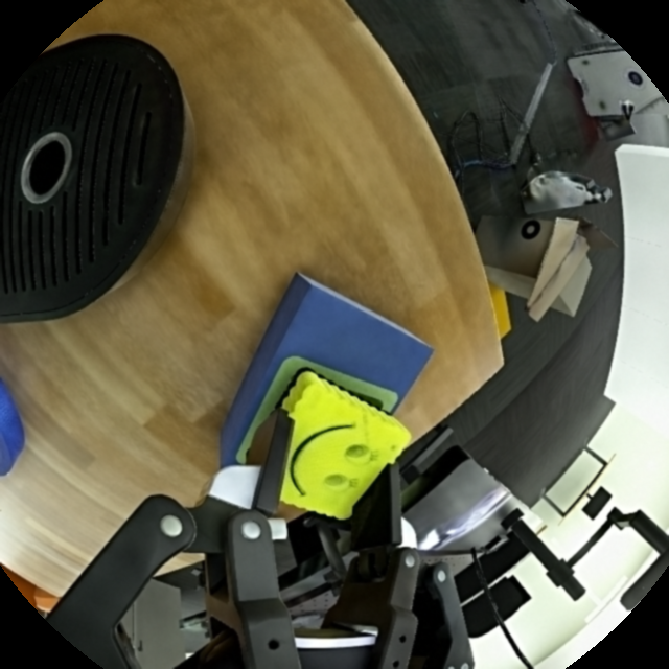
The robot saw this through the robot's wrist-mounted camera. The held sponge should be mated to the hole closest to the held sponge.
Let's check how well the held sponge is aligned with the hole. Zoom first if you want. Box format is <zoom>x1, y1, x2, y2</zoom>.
<zoom>190, 280, 450, 540</zoom>
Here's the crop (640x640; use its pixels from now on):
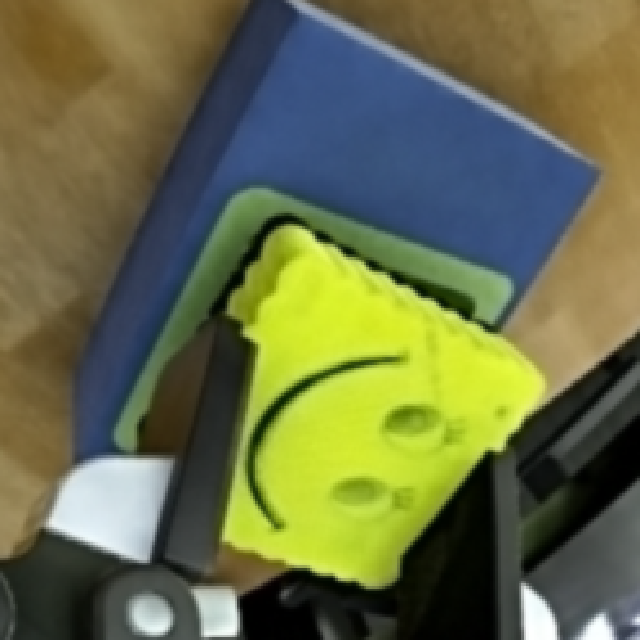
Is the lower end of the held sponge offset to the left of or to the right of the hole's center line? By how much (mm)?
0.6 mm left
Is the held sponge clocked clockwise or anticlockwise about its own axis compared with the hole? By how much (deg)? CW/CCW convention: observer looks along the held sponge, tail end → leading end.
7 degrees clockwise
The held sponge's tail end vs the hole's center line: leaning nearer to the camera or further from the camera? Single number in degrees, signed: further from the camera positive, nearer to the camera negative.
-13
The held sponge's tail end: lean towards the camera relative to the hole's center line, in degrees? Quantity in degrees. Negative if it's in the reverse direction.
13
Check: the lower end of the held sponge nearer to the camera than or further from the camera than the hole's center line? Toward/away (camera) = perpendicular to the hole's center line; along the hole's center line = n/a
nearer
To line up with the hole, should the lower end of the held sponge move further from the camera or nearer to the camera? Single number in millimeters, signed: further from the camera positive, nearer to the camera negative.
5.0
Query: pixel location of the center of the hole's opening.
[316, 371]
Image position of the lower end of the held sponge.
[319, 386]
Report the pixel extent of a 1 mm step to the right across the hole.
5.1
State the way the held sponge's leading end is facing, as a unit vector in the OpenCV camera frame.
[-0.26, -0.16, 0.95]
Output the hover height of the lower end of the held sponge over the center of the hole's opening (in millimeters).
9.2
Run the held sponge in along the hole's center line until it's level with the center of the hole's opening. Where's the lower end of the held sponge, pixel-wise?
[306, 355]
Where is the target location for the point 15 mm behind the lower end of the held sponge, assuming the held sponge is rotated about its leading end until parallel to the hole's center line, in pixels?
[345, 445]
